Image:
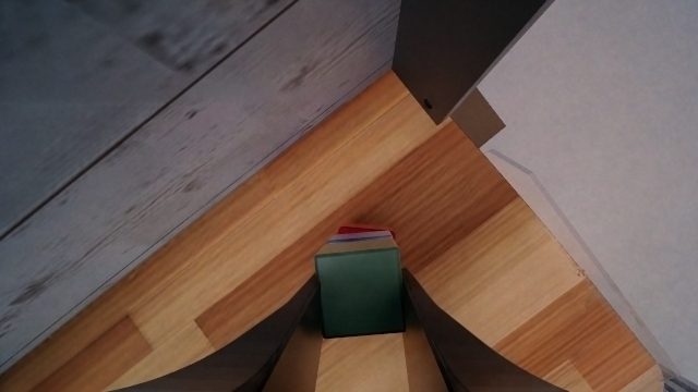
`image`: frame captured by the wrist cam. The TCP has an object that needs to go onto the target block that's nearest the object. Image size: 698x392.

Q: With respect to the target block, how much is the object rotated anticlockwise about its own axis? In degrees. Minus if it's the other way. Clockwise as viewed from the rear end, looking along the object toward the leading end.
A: +1
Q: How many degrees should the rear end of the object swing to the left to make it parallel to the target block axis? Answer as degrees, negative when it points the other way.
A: +1
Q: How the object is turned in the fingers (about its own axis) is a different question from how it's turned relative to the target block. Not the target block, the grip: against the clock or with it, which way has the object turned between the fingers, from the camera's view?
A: against
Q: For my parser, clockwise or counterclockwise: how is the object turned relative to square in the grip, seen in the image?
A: counterclockwise
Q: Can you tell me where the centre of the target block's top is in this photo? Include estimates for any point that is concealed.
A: (362, 271)
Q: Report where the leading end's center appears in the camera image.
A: (362, 275)
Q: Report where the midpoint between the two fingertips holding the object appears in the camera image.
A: (361, 274)
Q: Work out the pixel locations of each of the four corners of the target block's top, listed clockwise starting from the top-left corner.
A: (326, 240), (393, 235), (398, 302), (331, 307)
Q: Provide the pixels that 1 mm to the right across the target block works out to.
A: 2.3
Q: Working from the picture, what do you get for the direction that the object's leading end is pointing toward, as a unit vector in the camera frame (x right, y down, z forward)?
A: [0.05, 0.00, 1.00]
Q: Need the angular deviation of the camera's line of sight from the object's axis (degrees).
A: 12 deg
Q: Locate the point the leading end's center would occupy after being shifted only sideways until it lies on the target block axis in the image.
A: (361, 275)
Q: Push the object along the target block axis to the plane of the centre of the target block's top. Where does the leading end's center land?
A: (362, 271)
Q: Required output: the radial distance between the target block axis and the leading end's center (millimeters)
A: 0.2 mm
